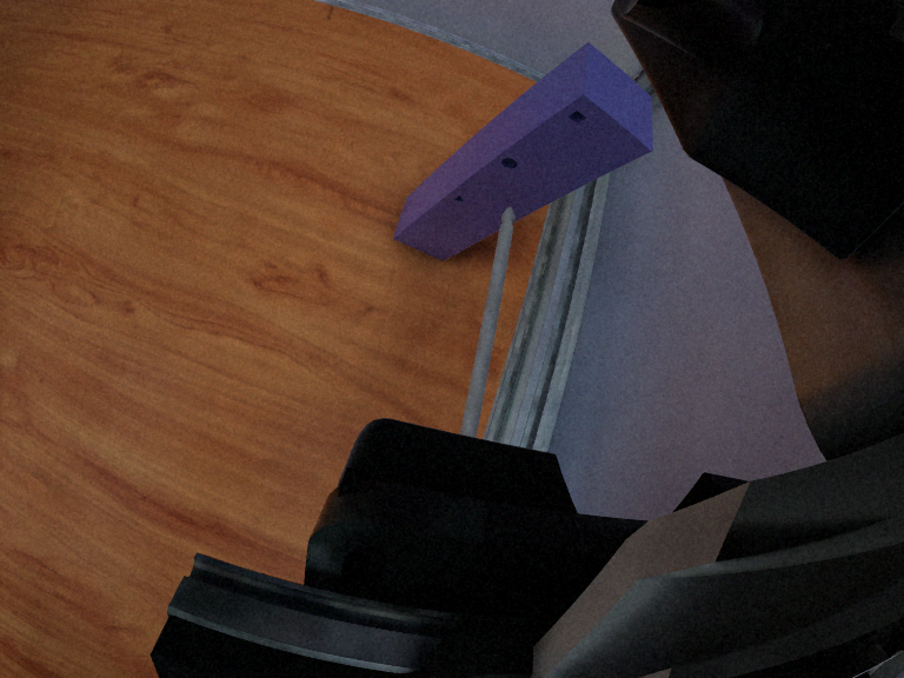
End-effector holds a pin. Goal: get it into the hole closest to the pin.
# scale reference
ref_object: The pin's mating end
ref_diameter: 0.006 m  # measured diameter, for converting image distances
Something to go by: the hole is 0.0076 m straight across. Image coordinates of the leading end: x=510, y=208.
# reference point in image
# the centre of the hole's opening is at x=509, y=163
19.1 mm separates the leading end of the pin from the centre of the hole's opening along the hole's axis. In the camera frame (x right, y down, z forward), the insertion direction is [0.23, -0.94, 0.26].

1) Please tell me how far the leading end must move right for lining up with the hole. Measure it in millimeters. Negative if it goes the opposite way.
-4.7

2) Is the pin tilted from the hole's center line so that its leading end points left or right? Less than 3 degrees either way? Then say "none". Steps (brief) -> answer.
Leading end at x=510, y=208
50 mm back along its center line: x=493, y=300
If it were straight, that would be at x=488, y=307
The difference has a component of 3.6 px right
At about 2.44 px/mm, that's 3.6 / 2.44 = 1.5 mm
Its tail end leans asin(1.5 / 50) = 2° that way, so its leading end points left
Answer: none

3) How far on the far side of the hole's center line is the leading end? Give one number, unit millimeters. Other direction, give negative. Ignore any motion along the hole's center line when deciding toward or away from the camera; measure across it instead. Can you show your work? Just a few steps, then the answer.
Leading end at x=510, y=208, hole at x=509, y=163
Gap along the axis ≈ 19.1 mm
Pushed straight in, it lands at x=516, y=176
Its miss has a component of 10.9 px away from the camera
Scale that way ≈ 1.26 px/mm
Offset = 10.9 / 1.26 = 8.7 mm
Answer: 8.7

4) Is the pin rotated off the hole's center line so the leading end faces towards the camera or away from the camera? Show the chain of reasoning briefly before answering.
Leading end at x=510, y=208
50 mm back along its center line: x=493, y=300
If it were straight, that would be at x=488, y=307
The difference has a component of 6.6 px towards the camera
At about 0.86 px/mm, that's 6.6 / 0.86 = 7.7 mm
Its tail end leans asin(7.7 / 50) = 9° that way, so its leading end points away from the camera
Answer: away

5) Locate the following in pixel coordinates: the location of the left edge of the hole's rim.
x=501, y=161

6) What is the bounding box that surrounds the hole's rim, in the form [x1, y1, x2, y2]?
[501, 158, 517, 168]

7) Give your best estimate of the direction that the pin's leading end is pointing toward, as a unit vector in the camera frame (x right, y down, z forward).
[0.20, -0.89, 0.41]

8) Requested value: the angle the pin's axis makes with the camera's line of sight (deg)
48 degrees

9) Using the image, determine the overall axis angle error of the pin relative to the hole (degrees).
9 degrees
